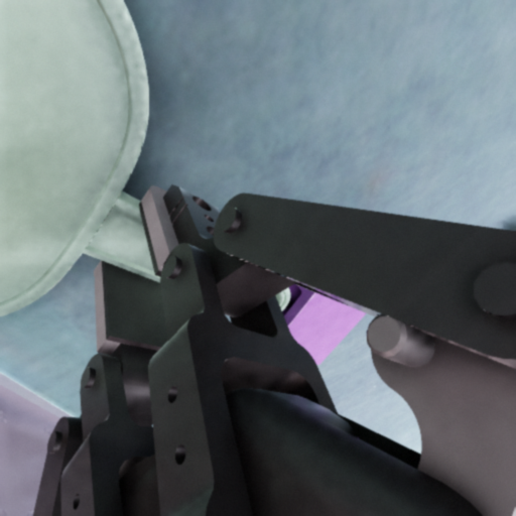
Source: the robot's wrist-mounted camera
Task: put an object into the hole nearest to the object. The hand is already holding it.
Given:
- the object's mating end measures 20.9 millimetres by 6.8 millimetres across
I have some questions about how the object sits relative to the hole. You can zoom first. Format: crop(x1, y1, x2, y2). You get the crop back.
crop(220, 240, 330, 350)
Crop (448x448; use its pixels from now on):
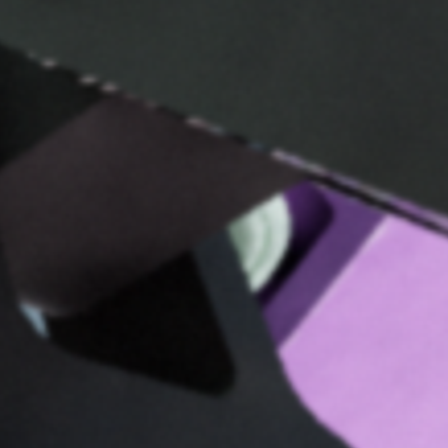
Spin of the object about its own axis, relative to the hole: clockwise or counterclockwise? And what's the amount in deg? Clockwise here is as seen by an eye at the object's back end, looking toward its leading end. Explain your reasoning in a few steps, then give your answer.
Across its leading end, its midline runs from (223, 297) to (289, 227)
Matched to the hole, that would run from (222, 296) to (289, 227)
So it's rolled about 1° counterclockwise
=> 1° counterclockwise
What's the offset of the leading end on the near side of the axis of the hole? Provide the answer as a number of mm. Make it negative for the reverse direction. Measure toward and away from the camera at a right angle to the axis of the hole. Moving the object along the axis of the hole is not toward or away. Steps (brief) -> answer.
Leading end at (255, 262), hole at (262, 265)
Gap along the axis ≈ 1.4 mm
Pushed straight in, it lands at (265, 264)
Its miss has a component of 3.1 px to the near side
Scale that way ≈ 6.67 px/mm
Offset = 3.1 / 6.67 = 0.5 mm
=> 0.5
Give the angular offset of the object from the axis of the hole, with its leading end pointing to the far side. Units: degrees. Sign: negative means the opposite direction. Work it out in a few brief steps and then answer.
If it were straight, the object would be seen about 48° from end-on
It's seen about 50° from end-on
Its back end leans 50 - 48 = 2° to the far side, so its leading end points to the near side
=> -2
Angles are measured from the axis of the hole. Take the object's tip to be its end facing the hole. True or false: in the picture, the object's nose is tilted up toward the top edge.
False
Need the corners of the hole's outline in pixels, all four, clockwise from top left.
(304, 164), (338, 215), (221, 363), (193, 310)
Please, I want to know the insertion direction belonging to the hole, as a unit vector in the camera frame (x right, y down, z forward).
[0.77, 0.19, 0.61]
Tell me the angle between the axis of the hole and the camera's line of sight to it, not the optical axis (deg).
47
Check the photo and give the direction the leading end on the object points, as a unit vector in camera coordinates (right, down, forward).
[0.74, 0.39, 0.56]
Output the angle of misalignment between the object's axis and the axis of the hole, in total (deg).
12
